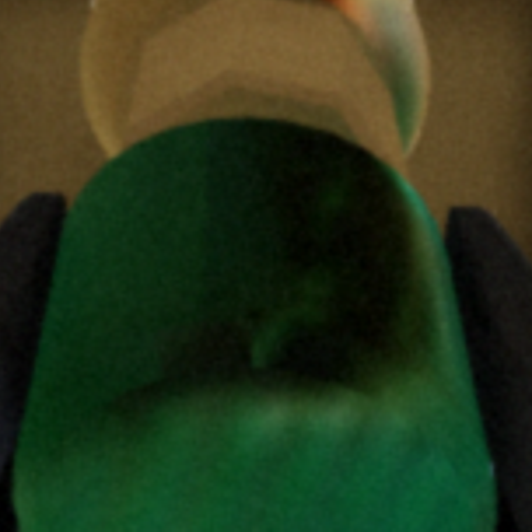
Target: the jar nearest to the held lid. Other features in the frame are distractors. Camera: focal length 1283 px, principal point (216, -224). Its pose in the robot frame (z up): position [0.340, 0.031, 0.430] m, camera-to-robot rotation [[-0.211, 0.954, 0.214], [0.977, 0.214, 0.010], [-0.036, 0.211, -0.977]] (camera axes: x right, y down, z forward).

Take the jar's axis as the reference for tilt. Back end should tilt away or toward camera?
toward
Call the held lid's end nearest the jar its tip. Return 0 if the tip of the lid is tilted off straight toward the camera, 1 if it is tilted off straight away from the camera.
0
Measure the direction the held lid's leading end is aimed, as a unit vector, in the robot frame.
[-0.14, -0.03, -0.99]
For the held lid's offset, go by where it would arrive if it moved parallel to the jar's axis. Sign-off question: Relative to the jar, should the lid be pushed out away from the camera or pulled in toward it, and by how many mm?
In toward the camera, 1.7 mm
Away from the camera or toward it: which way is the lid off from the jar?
away
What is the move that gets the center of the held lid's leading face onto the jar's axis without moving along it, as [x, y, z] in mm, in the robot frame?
[-1.7, 0.0, 0.0]
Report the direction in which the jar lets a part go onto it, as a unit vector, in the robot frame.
[0.00, 0.00, -1.00]
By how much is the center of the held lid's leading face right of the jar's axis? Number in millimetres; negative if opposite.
-0.3
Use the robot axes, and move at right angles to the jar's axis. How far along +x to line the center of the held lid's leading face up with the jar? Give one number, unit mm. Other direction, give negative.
-1.7
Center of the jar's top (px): (256, 214)
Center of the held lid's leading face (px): (251, 279)
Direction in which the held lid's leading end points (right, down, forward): [0.04, -0.35, 0.94]
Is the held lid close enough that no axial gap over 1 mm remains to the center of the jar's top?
No
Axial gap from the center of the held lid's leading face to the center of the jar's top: 6.9 mm
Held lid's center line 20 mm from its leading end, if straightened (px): (249, 460)
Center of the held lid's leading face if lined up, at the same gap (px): (255, 261)
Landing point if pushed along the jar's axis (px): (252, 232)
